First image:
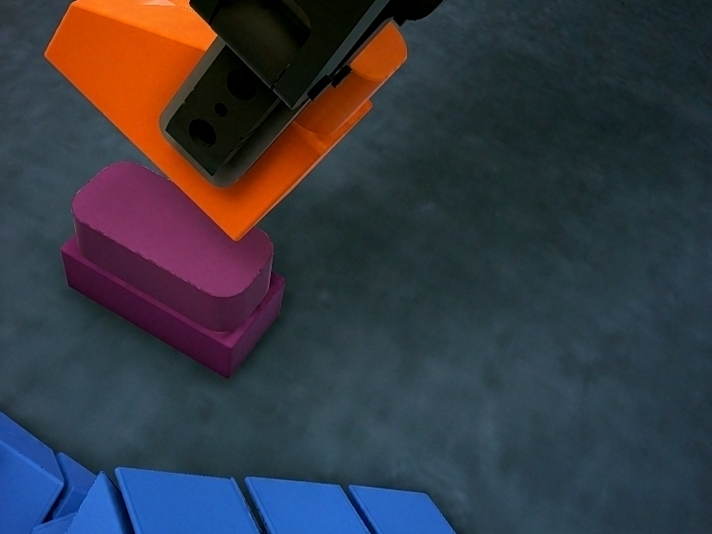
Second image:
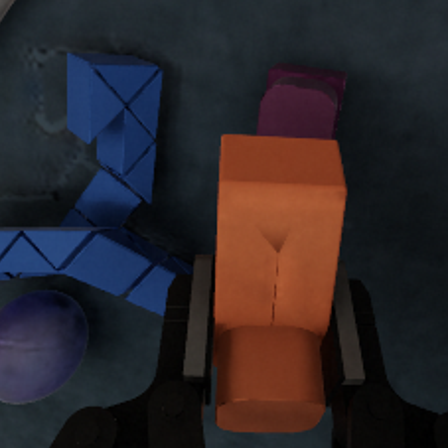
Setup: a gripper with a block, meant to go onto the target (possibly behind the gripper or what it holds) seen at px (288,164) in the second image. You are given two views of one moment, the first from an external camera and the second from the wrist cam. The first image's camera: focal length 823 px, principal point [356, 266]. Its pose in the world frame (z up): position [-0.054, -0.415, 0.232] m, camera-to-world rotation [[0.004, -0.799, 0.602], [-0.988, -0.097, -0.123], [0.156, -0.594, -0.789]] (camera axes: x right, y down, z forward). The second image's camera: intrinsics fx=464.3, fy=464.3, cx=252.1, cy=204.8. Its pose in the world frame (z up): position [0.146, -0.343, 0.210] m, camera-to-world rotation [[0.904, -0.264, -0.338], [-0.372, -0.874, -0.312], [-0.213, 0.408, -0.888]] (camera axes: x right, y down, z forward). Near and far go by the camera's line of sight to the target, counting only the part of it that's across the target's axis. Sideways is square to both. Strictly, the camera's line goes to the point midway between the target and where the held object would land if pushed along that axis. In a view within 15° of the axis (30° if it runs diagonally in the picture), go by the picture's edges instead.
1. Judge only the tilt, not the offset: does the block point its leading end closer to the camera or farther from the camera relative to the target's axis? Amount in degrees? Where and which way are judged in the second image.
closer, 20 degrees
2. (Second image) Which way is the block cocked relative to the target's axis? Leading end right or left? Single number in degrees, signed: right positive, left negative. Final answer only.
-19
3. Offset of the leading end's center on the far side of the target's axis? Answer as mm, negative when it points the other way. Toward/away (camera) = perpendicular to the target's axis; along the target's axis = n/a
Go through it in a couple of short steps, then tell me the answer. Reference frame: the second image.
The second image: leading end at [268, 213], target at [288, 164]
The first image: leading end at [176, 127], target at [172, 225]
Let g be the gap along the axis, d the offset away from the second image's camera, and s the offset to the right in the second image
s ≈ 0.4 mm
In the second image it looks 16.5 mm out along the axis: 0.36 g + 0.93 d = 16.5
In the first image it looks 25.0 mm out along the axis: 0.63 g - 0.61 d + 0.48 s = 25.0
Solving: g = 41.1 mm, d = 1.8 mm
Final answer: 1.8
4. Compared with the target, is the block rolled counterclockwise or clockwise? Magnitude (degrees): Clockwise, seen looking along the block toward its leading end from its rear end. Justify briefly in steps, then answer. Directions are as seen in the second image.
Across its leading end, its midline runs from [219, 210] to [317, 215]
Matched to the target, that would run from [219, 211] to [317, 215]
So it's rolled about 0°
Final answer: 0 degrees
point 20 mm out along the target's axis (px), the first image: [171, 179]
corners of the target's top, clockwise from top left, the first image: [57, 208], [121, 151], [286, 241], [231, 307]
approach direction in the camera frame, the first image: [-0.16, 0.59, 0.79]
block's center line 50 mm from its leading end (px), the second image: [273, 370]
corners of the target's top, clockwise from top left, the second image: [261, 80], [340, 92], [312, 238], [245, 225]
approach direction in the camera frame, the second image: [0.21, -0.41, 0.89]
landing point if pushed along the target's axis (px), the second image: [287, 169]
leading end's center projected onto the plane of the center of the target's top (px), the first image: [178, 228]
